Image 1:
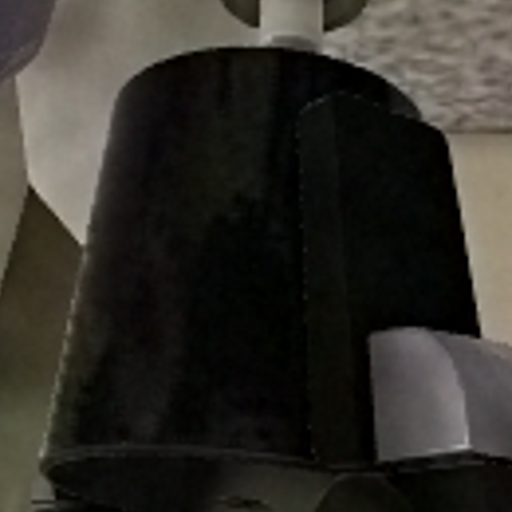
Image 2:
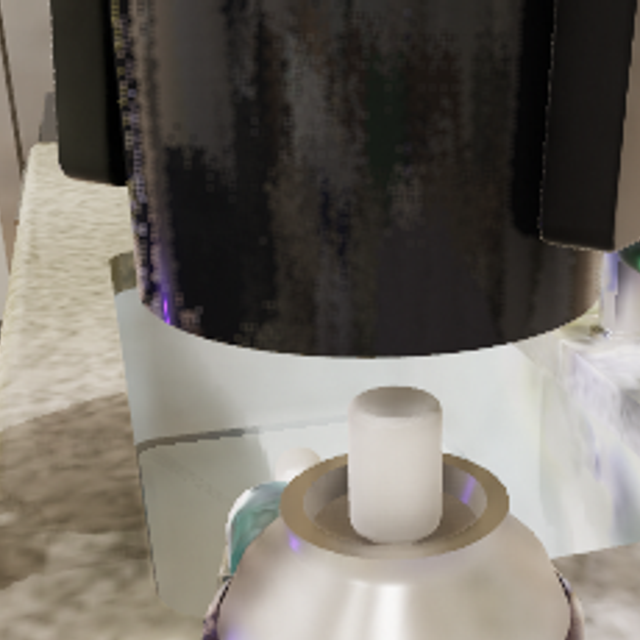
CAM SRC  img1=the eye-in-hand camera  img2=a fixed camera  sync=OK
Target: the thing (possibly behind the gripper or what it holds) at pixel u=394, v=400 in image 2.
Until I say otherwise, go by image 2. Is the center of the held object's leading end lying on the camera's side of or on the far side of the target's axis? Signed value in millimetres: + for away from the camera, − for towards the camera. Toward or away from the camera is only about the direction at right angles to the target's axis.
-4
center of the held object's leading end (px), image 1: (267, 133)
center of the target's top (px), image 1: (290, 54)
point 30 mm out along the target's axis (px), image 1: (283, 221)
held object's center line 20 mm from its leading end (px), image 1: (259, 261)
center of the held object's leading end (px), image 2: (375, 277)
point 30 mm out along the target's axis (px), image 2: (392, 159)
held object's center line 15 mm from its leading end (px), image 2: (372, 145)
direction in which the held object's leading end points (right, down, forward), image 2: [-0.03, 0.92, 0.40]
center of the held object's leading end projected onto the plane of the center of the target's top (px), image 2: (377, 412)
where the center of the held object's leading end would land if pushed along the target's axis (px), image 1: (272, 45)

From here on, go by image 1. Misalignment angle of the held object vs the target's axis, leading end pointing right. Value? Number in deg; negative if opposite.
0
